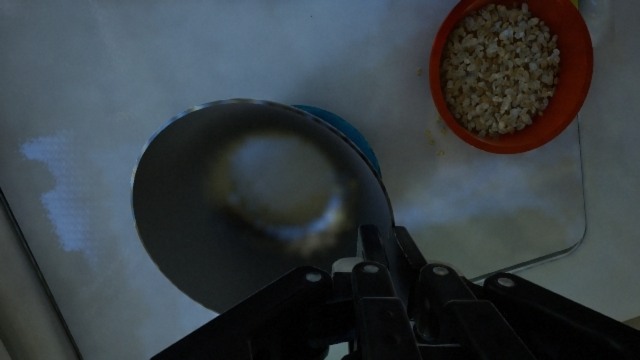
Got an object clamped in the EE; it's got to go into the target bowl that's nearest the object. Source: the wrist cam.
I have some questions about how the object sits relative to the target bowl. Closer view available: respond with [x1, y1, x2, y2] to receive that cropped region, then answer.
[60, 0, 410, 350]
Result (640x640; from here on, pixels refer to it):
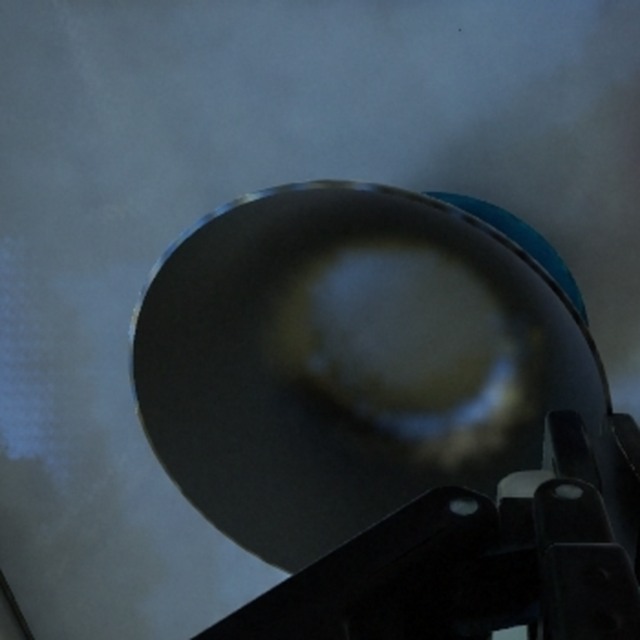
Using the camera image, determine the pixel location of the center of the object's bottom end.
(400, 336)
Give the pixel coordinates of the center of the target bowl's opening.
(435, 352)
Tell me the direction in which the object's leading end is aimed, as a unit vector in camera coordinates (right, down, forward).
[0.11, -0.41, 0.91]
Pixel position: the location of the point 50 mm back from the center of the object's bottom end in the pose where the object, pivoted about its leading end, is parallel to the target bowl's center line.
(409, 384)
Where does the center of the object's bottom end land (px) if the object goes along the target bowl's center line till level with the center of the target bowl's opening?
(397, 319)
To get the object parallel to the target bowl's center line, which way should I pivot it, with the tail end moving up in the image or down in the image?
Up
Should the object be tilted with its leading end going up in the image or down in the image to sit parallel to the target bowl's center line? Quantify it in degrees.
Down, 11°
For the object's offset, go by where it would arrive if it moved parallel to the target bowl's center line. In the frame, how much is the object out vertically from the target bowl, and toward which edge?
12 mm, toward the top edge
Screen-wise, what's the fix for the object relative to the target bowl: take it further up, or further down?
Take it further down on the screen.
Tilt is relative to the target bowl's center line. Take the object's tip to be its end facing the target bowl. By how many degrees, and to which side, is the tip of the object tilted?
14° to the right
